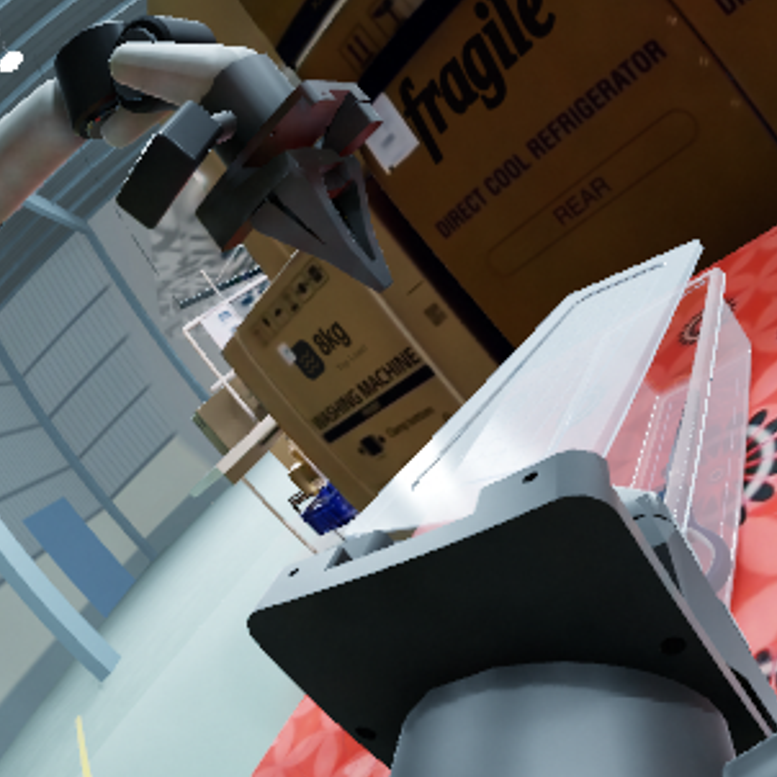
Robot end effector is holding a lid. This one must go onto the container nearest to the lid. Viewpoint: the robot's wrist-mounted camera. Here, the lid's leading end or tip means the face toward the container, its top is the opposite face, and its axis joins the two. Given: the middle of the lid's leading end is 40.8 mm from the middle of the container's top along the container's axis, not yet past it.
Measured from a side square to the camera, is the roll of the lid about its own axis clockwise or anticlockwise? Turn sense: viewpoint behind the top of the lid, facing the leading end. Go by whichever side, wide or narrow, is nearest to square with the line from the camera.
Clockwise
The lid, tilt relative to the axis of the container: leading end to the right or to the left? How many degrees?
11 degrees left
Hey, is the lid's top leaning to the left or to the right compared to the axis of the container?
Right
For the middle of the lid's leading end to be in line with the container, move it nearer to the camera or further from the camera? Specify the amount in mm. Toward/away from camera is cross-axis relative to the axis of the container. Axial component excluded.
Hard to tell from this view: somewhere between 3.0 mm nearer and 13.0 mm further. A closer look or another angle would help.
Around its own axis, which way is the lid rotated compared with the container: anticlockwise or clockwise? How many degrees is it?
1 degree anticlockwise
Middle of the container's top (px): (618, 413)
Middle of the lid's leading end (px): (572, 361)
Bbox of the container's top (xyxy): [452, 263, 720, 634]
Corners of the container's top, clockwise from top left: (602, 335), (720, 263), (657, 595), (452, 634)
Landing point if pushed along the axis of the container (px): (618, 413)
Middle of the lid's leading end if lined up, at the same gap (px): (573, 361)
